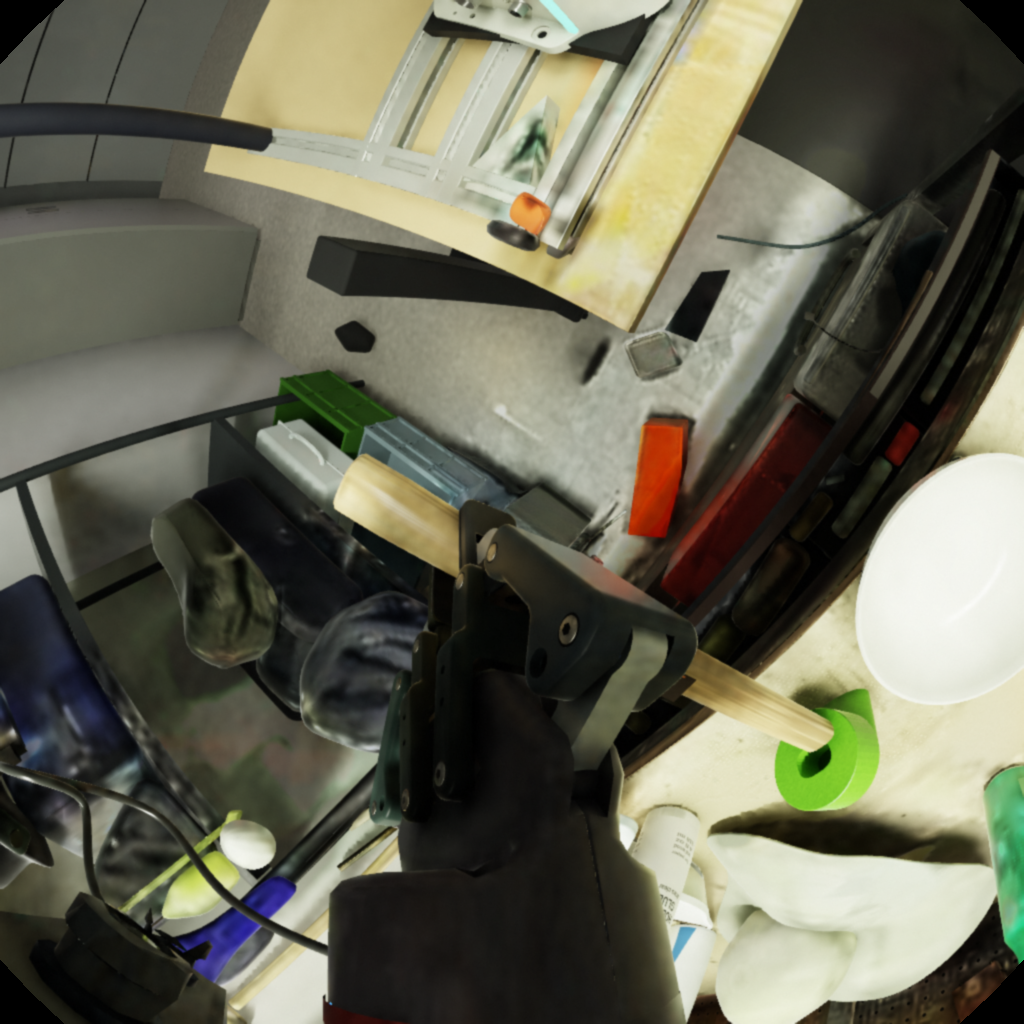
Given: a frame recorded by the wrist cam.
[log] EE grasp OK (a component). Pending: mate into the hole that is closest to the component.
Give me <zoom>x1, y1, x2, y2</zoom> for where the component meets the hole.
<zoom>720, 630, 890, 800</zoom>
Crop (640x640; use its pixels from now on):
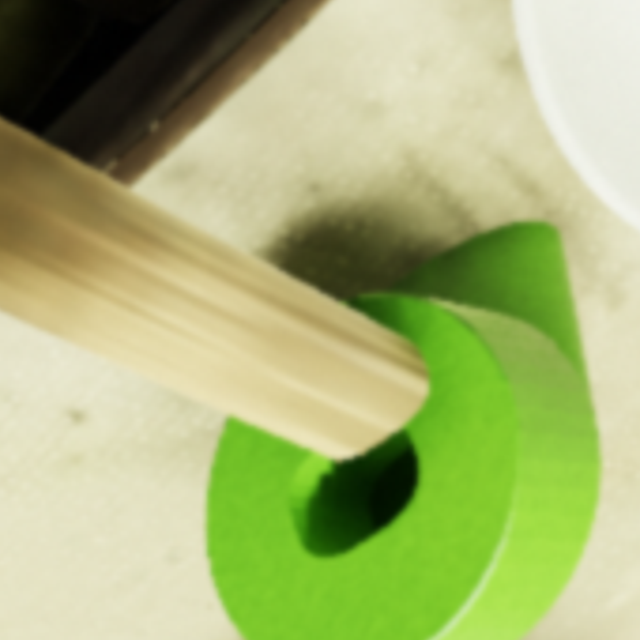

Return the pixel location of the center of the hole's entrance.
[352, 486]

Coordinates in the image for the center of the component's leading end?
[371, 400]

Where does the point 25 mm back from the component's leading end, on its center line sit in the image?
[290, 361]

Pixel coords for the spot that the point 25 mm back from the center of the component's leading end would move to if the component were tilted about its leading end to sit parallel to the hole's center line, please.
[282, 387]

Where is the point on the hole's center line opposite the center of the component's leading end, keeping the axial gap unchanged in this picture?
[335, 484]

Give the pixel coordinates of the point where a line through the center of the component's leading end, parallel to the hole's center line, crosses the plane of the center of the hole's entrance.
[388, 403]

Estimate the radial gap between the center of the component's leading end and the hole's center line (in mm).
14
